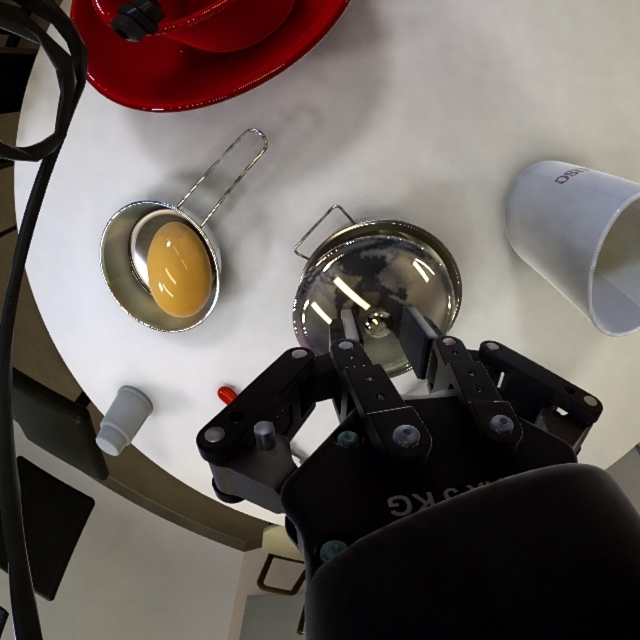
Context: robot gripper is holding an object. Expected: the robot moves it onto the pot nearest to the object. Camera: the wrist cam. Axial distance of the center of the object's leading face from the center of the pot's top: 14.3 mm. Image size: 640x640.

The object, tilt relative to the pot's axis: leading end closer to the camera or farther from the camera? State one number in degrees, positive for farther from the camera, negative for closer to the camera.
0.1

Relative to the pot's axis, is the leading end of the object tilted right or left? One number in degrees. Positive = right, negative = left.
-6.4

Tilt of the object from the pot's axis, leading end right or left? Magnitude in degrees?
6.4° left

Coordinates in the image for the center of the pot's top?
[381, 301]

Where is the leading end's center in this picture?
[376, 316]

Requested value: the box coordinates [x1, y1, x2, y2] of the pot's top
[297, 219, 462, 366]

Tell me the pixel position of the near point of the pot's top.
[366, 220]

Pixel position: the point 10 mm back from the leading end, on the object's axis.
[379, 325]

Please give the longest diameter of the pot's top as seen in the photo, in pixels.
165

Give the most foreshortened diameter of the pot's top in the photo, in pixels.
146

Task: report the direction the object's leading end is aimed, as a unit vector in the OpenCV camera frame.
[-0.04, -0.50, 0.87]

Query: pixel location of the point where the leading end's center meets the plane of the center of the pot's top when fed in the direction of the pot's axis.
[374, 303]

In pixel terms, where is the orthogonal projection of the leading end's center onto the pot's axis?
[384, 314]

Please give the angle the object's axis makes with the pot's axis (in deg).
6.4
